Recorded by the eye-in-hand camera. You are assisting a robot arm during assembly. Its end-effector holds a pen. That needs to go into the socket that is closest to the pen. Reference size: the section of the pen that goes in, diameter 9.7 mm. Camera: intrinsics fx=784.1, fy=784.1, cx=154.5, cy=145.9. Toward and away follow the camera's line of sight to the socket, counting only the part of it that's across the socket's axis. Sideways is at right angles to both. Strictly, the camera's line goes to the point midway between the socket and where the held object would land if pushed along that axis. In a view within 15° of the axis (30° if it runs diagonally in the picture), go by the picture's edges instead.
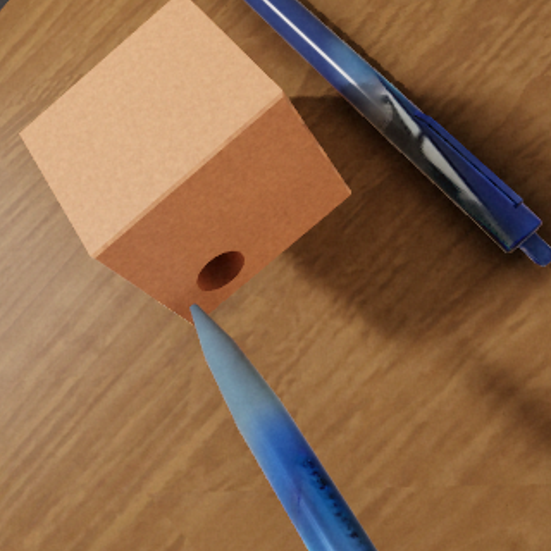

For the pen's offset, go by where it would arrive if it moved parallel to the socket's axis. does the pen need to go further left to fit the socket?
no
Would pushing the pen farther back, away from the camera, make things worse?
Yes
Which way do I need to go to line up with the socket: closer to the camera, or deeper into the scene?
Closer to the camera.
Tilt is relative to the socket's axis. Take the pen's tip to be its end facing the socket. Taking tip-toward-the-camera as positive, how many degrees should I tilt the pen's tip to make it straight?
7 degrees
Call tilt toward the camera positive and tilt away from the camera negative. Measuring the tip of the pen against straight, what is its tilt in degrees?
-7°
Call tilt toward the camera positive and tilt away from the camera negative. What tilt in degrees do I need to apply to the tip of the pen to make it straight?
+7°
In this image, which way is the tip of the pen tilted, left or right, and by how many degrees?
Right, 2 degrees
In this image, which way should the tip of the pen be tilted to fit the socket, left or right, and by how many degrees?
Left, 2 degrees
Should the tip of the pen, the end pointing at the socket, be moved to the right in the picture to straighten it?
No
